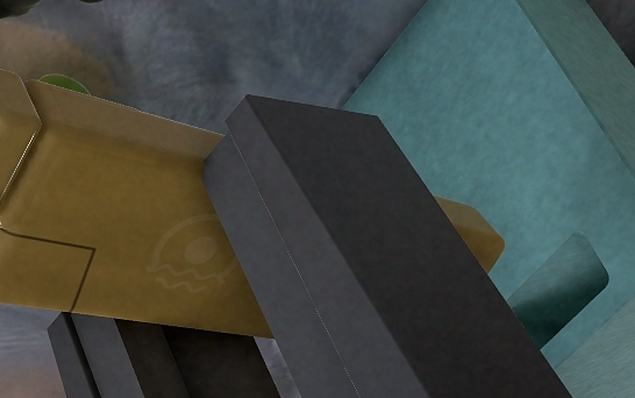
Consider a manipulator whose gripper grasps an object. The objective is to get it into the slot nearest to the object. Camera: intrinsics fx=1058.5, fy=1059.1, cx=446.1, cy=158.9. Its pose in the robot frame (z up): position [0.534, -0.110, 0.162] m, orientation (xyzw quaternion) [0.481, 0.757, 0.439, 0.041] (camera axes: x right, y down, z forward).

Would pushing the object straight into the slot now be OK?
No. Turn the object 13° clockwise, as seen from its back end. Then guide it straight in.
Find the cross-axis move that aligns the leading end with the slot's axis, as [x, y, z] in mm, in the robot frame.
[-0.1, 0.0, -0.4]
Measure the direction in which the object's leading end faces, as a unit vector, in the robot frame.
[0.12, 0.99, -0.02]
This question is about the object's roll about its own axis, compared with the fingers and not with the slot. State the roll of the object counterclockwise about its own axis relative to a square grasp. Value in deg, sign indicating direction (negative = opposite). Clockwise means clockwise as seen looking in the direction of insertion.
16
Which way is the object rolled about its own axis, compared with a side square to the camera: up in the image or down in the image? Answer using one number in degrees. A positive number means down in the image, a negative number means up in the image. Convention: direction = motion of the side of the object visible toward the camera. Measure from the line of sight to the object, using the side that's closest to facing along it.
30
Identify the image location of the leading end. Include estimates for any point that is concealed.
(454, 283)
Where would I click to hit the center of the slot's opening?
(548, 299)
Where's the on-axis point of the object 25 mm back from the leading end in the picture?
(334, 258)
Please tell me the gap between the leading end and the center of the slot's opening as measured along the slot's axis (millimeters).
23.2
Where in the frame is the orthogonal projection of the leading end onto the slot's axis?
(453, 281)
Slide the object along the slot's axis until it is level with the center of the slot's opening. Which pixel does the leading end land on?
(548, 301)
